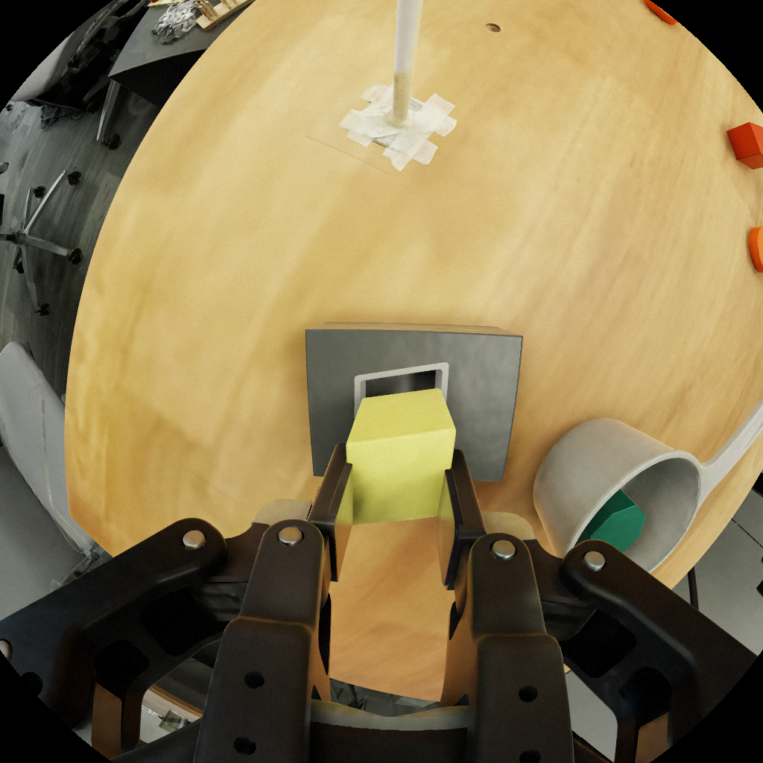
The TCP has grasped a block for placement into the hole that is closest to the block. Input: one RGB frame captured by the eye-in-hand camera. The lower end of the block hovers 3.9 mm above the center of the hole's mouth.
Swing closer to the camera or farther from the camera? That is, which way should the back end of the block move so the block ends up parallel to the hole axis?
closer
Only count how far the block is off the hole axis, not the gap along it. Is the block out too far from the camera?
Yes
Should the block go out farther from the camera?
No
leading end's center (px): (399, 428)
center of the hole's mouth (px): (399, 414)
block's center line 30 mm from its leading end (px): (399, 475)
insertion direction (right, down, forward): [0.06, -0.26, 0.97]
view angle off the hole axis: 21 deg
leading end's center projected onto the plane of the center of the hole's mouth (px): (400, 424)
